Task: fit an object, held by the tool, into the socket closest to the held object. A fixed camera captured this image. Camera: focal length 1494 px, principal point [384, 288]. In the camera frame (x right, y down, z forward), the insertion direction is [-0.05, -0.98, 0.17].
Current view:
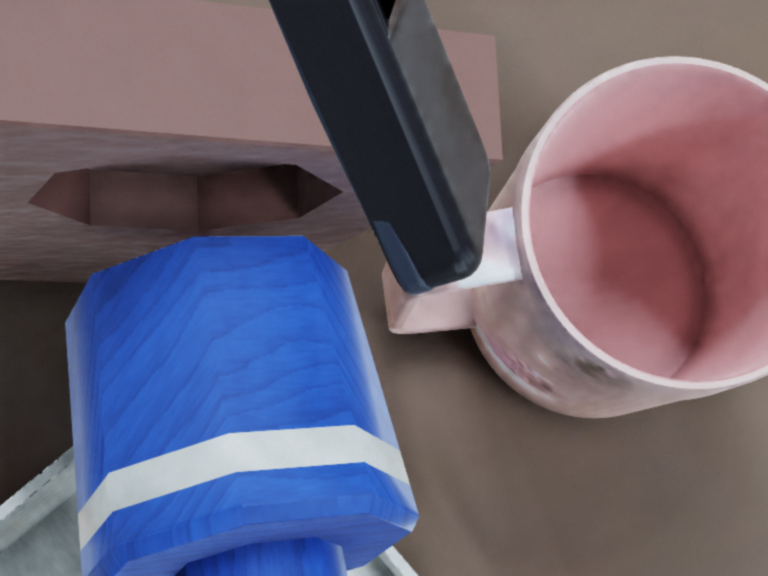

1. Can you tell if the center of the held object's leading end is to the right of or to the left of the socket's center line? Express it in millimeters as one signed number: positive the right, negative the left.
4.0
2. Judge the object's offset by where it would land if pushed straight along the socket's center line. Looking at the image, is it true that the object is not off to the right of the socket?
No
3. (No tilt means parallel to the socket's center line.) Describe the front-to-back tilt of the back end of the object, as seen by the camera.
Leaning toward the camera
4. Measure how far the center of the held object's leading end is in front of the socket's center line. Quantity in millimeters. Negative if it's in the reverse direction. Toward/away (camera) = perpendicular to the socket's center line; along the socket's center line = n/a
-15.6
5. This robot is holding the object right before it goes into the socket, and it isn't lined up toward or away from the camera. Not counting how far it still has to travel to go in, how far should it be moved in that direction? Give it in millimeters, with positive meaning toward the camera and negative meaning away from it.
+15.6 mm
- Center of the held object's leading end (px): [207, 295]
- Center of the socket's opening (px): [186, 197]
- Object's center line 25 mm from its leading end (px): [225, 399]
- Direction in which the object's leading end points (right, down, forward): [-0.21, -0.90, 0.38]
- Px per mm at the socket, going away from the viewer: 1.1
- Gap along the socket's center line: 18.9 mm
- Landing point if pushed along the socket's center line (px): [205, 213]
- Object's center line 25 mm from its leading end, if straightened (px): [210, 406]
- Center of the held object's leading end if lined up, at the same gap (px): [188, 283]
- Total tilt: 15°
